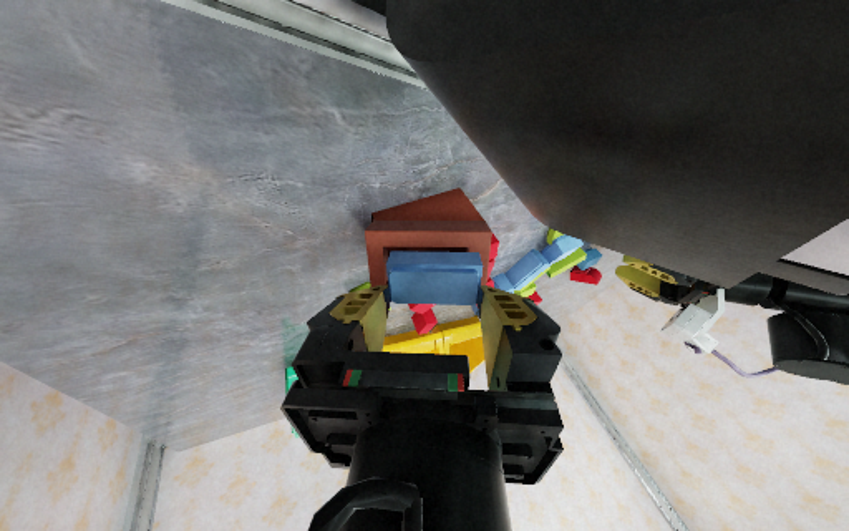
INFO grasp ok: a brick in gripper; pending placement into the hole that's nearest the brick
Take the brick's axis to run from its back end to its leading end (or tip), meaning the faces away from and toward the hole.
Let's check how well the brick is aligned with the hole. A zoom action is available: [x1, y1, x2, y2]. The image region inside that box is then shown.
[340, 180, 540, 380]
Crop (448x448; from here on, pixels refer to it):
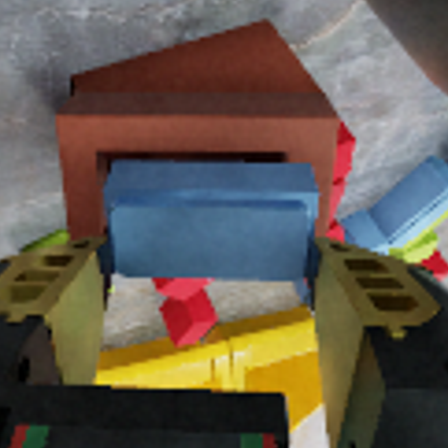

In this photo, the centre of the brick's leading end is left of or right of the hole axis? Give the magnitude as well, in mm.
6.9 mm right

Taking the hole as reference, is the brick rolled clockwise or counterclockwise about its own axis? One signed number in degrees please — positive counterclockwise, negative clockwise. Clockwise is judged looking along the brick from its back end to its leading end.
0

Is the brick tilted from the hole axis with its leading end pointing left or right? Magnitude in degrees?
0°

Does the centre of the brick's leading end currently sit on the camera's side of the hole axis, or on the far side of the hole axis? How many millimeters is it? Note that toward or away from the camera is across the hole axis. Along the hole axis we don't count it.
0.2 mm to the far side

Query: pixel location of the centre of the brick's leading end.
[211, 203]

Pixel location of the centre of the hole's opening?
[191, 195]

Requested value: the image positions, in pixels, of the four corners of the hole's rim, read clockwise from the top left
[95, 150], [289, 152], [283, 238], [102, 235]

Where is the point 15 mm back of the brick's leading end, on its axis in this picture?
[210, 228]

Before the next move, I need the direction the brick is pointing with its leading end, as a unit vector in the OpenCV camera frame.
[0.06, -0.50, 0.87]

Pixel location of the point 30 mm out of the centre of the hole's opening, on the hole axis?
[186, 238]

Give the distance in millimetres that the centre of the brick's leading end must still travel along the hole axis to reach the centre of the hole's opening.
Unclear at this size: about 0 to 18 mm. A closer look would help.

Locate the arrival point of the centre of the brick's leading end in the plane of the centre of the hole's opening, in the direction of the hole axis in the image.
[211, 197]

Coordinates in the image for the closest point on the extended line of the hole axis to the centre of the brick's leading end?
[191, 201]
